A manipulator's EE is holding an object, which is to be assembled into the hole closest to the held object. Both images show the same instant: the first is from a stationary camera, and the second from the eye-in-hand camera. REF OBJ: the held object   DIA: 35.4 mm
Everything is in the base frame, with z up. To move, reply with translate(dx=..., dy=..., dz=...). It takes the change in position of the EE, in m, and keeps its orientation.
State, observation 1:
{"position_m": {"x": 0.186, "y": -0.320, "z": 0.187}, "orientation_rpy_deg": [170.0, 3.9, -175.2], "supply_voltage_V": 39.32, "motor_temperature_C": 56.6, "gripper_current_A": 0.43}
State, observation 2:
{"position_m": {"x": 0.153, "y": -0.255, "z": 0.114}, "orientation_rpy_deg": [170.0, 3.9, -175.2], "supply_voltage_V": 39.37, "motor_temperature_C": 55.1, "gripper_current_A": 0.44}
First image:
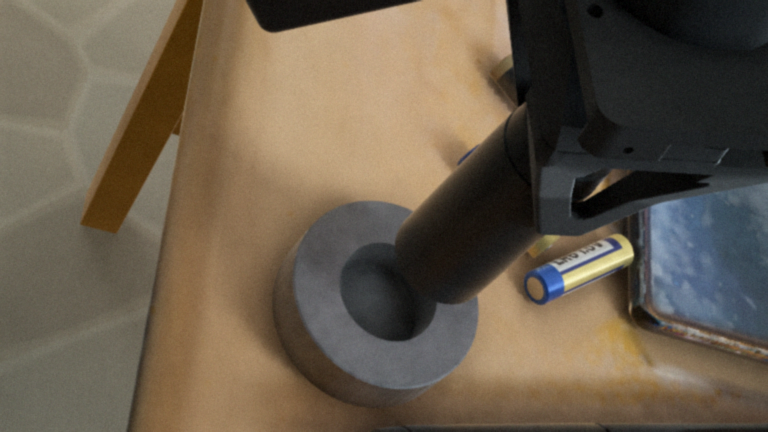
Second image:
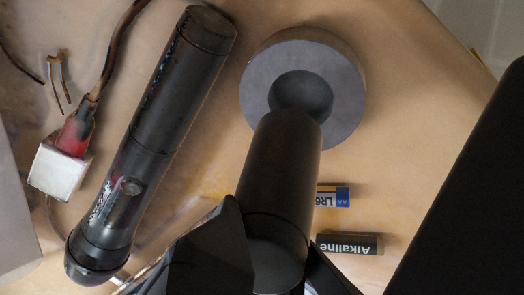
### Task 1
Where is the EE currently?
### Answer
{"x": 0.153, "y": -0.255, "z": 0.114}

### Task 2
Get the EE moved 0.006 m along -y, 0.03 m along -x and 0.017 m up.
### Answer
translate(dx=-0.030, dy=-0.006, dz=0.017)

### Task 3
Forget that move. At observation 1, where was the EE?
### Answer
{"x": 0.186, "y": -0.320, "z": 0.187}

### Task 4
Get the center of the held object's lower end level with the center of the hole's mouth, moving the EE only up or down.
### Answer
translate(dx=0.000, dy=0.000, dz=-0.031)
